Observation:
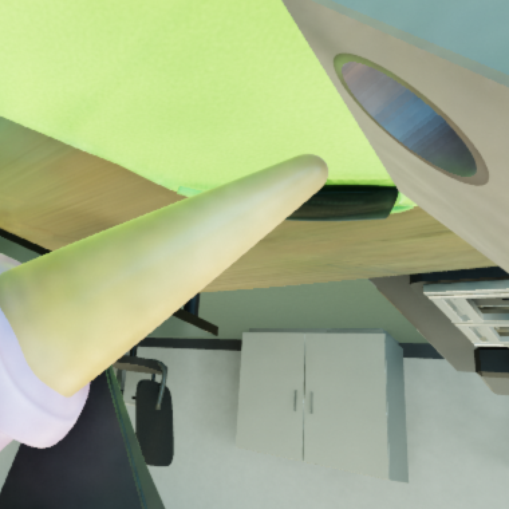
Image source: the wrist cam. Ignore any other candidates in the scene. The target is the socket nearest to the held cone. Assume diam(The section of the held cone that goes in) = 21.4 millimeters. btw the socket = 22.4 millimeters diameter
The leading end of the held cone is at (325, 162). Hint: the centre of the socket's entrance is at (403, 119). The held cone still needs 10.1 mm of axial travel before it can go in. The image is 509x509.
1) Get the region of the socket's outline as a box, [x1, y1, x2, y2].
[341, 61, 476, 176]
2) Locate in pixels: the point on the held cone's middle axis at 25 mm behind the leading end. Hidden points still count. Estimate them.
(177, 249)
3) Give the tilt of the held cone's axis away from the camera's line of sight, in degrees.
80
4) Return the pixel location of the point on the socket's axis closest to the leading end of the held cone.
(336, 172)
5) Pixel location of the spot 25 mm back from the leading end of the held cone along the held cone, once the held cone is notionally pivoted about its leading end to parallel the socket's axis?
(194, 268)
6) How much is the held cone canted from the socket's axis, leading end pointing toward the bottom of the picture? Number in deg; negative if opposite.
10
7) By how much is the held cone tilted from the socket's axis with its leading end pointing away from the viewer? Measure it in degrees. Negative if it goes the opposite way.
5
